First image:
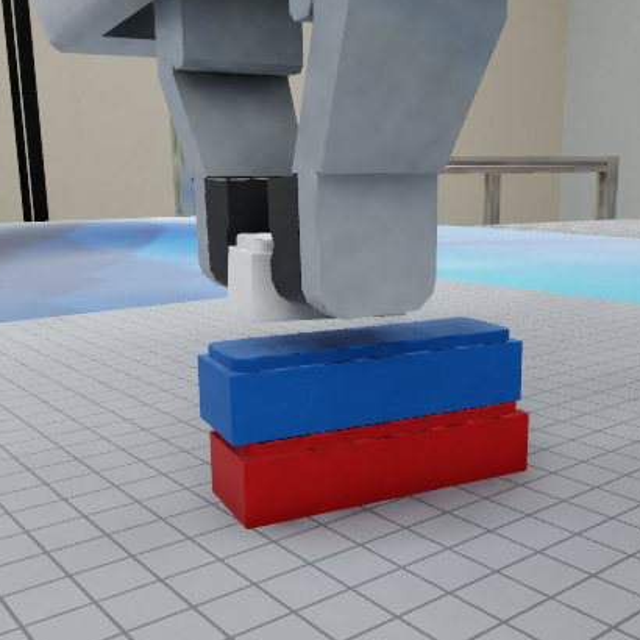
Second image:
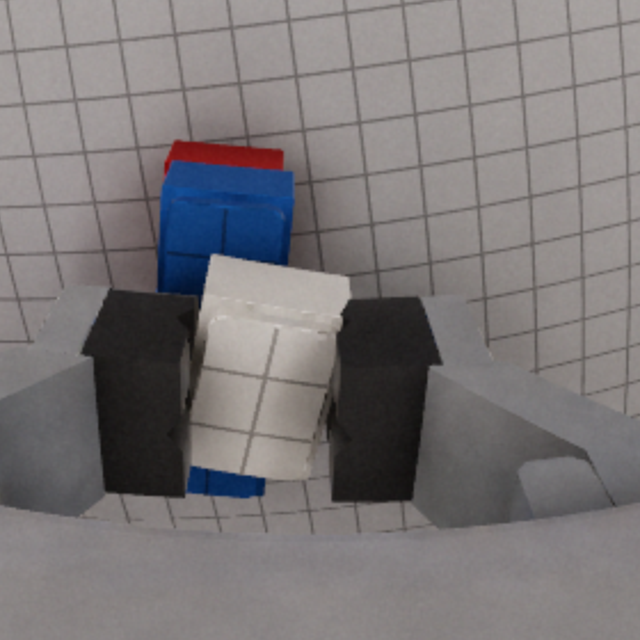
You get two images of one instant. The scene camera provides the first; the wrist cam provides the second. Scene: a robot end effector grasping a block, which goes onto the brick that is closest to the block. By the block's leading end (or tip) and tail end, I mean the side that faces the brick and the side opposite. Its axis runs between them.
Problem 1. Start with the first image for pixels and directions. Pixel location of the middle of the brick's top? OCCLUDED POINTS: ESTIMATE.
(364, 334)

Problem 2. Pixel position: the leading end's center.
(315, 311)

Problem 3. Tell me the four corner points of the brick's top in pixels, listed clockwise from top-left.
(203, 340), (464, 315), (515, 328), (234, 359)

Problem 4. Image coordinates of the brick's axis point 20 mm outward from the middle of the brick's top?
(364, 199)

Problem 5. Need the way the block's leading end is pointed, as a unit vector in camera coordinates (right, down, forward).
[-0.01, 0.98, 0.21]

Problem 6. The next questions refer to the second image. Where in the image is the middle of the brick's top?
(214, 368)

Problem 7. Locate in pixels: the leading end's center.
(261, 349)

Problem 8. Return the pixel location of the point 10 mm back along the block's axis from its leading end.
(258, 398)

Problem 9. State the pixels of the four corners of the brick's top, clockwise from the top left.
(166, 199), (286, 211), (257, 501), (155, 491)

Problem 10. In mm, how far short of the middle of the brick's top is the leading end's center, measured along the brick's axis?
3.2 mm

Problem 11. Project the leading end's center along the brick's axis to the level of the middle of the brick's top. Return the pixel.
(262, 336)

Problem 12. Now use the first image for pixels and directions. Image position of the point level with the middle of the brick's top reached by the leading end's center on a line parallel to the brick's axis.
(315, 331)

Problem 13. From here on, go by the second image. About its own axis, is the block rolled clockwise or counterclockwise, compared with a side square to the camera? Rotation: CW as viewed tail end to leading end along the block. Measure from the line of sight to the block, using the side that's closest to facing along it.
clockwise

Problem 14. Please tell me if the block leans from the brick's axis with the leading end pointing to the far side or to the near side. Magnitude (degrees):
1 deg to the near side

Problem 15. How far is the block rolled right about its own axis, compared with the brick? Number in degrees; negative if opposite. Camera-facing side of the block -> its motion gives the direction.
6

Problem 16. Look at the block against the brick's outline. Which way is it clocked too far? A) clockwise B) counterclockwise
A

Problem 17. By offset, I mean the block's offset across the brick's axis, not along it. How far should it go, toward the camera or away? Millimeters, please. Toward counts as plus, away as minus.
-5.8 mm

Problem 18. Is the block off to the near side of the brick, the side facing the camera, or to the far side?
near
